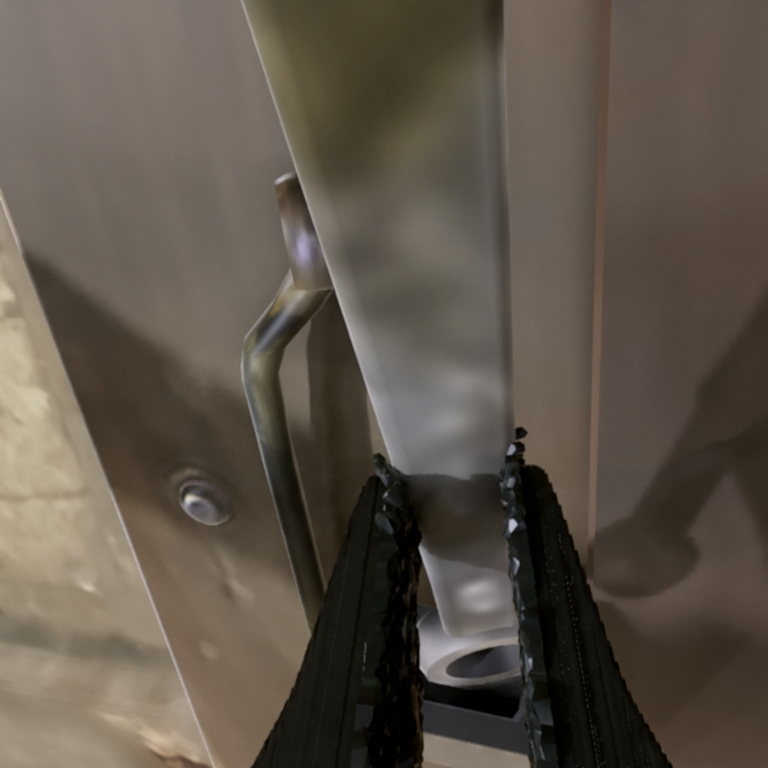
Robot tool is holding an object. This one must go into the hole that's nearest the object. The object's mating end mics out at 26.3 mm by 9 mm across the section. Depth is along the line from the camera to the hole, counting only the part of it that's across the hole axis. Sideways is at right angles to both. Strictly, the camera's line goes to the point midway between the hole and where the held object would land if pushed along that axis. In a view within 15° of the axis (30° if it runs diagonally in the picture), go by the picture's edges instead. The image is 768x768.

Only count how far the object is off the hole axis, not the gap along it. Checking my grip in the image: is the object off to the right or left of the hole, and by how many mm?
Right, 8.0 mm
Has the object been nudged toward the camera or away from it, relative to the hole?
Toward it
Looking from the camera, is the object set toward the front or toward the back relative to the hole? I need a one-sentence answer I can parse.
It is set toward the front.
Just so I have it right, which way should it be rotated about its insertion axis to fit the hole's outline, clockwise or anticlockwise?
Clockwise
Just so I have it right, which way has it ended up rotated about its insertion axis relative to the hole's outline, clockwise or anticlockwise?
Anticlockwise
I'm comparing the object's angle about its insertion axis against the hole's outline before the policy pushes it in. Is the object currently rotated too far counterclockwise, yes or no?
Yes.
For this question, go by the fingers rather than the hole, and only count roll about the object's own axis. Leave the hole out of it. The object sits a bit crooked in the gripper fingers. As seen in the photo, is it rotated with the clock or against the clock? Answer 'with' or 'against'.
against
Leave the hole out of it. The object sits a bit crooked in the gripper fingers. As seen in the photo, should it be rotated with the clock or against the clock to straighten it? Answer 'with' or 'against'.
with
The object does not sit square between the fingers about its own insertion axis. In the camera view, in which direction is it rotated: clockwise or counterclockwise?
Counterclockwise
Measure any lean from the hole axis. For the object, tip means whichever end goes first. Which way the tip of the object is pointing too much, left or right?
It points too much to the left.
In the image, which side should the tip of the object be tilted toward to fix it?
Right
